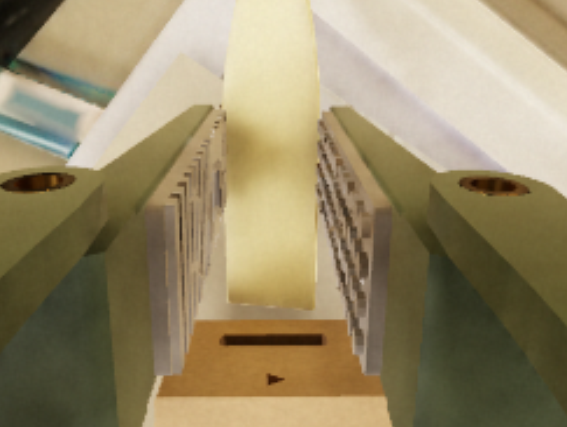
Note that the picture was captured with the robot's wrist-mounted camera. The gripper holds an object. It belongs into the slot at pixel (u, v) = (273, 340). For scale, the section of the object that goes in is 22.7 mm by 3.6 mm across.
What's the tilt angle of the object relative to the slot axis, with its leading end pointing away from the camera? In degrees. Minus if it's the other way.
2
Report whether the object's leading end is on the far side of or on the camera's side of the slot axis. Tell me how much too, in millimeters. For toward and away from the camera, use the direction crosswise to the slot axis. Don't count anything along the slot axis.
16.4 mm to the far side
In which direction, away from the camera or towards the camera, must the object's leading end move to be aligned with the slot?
Towards
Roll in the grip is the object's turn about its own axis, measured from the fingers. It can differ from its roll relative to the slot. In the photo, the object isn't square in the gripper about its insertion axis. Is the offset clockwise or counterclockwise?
Clockwise
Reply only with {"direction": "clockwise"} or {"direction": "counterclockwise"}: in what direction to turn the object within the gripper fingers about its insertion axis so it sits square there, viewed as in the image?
{"direction": "counterclockwise"}
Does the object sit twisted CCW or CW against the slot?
It sits twisted 9° CW.
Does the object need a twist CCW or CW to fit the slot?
It needs a 9° twist CCW.
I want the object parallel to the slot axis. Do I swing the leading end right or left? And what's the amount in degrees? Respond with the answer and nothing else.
0 deg
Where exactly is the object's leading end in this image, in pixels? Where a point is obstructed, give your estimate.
[271, 305]
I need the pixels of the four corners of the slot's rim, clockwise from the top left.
[221, 334], [326, 334], [328, 345], [218, 346]
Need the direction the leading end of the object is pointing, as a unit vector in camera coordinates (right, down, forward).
[-0.01, 0.98, 0.22]
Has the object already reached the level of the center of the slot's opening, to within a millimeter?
Yes
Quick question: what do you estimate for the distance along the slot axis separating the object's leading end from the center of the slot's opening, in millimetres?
0.5
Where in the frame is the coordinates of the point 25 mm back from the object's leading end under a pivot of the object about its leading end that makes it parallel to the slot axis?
[271, 210]
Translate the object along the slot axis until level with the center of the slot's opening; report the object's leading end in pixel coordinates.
[271, 307]
